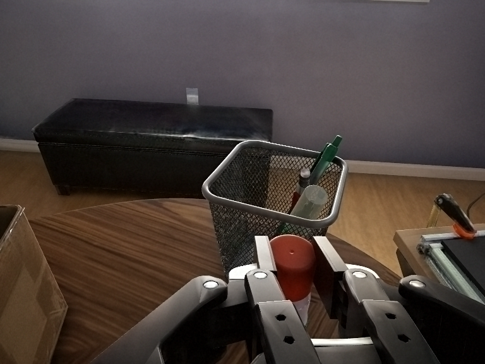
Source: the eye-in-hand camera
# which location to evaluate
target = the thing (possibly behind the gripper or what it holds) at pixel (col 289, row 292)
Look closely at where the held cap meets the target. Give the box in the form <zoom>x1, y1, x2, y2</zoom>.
<zoom>220, 240, 340, 360</zoom>
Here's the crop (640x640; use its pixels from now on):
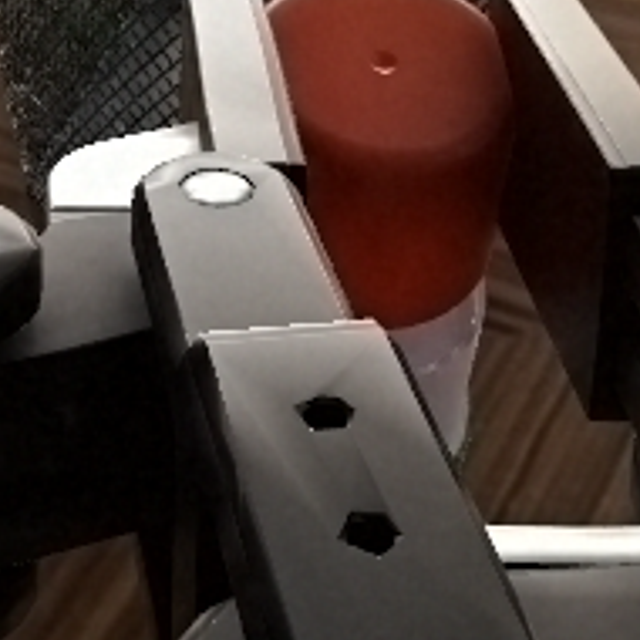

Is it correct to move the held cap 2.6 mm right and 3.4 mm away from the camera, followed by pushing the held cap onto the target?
Yes. It's already straight, so go ahead.

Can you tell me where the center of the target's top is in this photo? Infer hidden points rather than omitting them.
x=372, y=279

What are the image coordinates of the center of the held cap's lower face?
x=357, y=216

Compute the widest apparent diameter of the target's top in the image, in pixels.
231 px

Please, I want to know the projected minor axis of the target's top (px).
183 px

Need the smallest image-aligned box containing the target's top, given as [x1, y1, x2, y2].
[260, 188, 486, 379]

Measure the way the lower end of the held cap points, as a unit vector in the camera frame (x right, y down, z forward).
[-0.04, 0.82, 0.56]

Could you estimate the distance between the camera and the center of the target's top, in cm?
19.4 cm

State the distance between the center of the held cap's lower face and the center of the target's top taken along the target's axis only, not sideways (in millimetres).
12.9 mm

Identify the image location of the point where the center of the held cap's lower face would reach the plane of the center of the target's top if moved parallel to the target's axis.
x=342, y=300

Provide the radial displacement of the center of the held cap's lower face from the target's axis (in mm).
4.2 mm

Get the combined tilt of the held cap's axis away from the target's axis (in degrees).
0.1°
